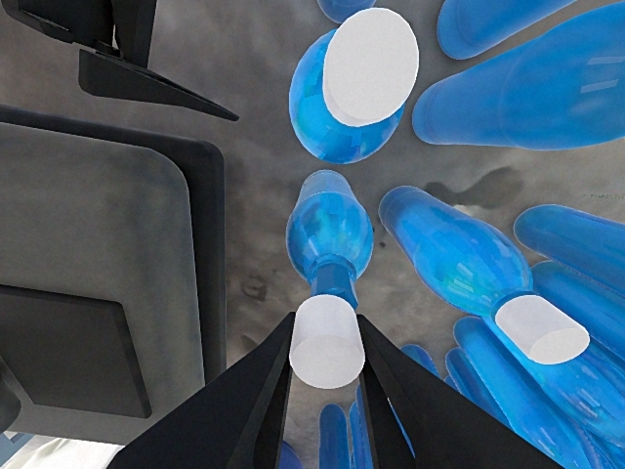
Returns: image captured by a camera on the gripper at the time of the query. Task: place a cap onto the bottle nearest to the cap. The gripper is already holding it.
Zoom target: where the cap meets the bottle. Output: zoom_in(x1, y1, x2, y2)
zoom_in(250, 250, 410, 410)
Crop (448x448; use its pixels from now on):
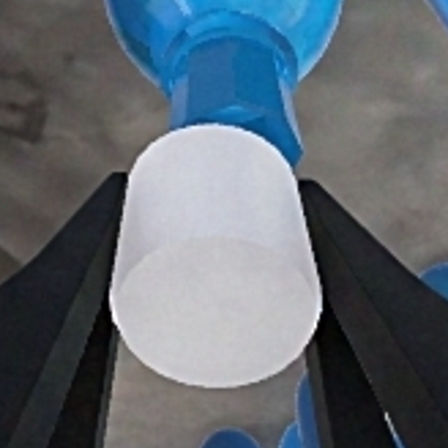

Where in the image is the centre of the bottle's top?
(235, 153)

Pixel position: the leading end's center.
(211, 197)

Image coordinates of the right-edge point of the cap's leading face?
(297, 194)

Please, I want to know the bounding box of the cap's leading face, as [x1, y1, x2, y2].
[126, 124, 297, 264]

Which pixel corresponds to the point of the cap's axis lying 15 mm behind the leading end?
(213, 264)

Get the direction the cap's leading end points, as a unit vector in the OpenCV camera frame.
[0.04, -0.32, 0.95]

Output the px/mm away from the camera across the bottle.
4.1

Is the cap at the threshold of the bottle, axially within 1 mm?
No

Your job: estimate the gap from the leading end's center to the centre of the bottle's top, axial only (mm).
7.7

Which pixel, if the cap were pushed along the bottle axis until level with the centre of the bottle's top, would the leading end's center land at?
(210, 165)

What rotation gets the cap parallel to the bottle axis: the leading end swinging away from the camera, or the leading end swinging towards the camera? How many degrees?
6° towards

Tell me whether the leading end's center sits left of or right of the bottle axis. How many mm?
4.9 mm left

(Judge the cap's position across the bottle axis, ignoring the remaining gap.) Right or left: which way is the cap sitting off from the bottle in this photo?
left

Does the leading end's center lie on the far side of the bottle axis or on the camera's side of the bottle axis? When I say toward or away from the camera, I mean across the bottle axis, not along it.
Far side

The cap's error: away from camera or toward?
Away from the camera.

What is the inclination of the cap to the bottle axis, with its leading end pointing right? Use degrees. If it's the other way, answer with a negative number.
0
